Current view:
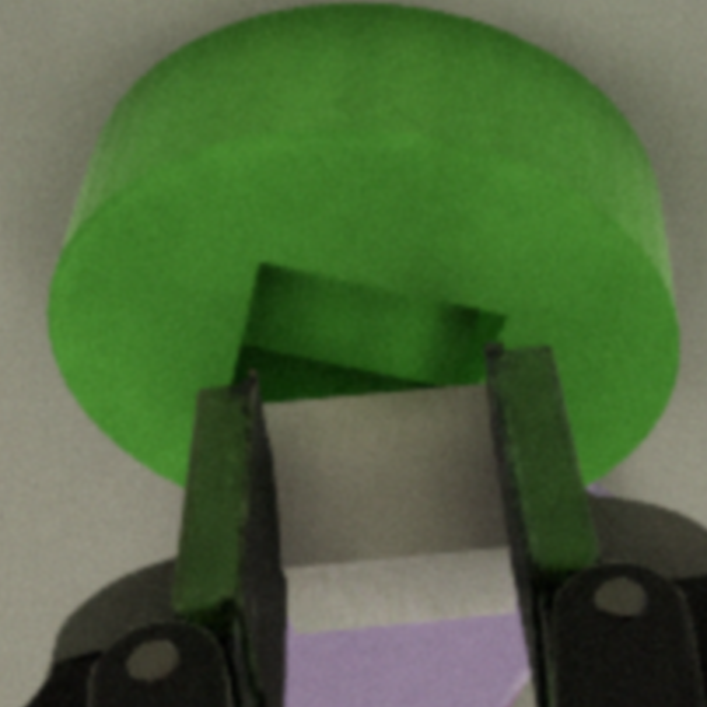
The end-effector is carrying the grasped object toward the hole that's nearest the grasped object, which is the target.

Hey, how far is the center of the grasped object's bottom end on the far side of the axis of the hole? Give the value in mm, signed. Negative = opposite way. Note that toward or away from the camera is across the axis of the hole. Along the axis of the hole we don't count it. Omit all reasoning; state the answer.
-2.4
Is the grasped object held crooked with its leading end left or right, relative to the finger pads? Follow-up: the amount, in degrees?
0°
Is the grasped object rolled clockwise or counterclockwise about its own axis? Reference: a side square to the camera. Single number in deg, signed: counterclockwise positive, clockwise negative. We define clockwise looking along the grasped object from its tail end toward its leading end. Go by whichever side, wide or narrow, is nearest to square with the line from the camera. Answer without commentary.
-1
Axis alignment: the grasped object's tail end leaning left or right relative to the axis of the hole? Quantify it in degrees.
right, 9°
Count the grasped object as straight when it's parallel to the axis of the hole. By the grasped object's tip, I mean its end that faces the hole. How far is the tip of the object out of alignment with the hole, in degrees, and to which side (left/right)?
9 degrees, left
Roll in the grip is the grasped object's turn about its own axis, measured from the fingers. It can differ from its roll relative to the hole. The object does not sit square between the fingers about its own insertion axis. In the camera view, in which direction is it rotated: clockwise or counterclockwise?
Clockwise
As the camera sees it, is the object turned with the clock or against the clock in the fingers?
with
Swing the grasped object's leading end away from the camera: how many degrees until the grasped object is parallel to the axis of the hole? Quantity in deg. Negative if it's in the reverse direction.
13
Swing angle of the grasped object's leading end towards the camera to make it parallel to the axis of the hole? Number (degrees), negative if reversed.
-13
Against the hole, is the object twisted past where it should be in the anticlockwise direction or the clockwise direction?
anticlockwise
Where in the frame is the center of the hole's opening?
x=360, y=364
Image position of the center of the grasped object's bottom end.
x=382, y=435
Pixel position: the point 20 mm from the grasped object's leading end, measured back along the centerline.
x=397, y=590
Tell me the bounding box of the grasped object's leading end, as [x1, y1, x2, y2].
[260, 381, 499, 484]
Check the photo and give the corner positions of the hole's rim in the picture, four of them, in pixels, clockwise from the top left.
x=261, y=261, x=516, y=317, x=446, y=454, x=217, y=407
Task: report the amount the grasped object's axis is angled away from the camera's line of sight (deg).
68°
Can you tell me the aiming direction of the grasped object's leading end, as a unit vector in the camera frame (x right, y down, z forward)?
[-0.09, -0.79, 0.60]
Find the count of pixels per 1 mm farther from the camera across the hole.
4.4
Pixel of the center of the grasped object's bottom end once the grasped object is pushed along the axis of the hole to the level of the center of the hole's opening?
x=387, y=355
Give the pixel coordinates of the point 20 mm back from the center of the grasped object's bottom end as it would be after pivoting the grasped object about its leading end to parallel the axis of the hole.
x=373, y=575
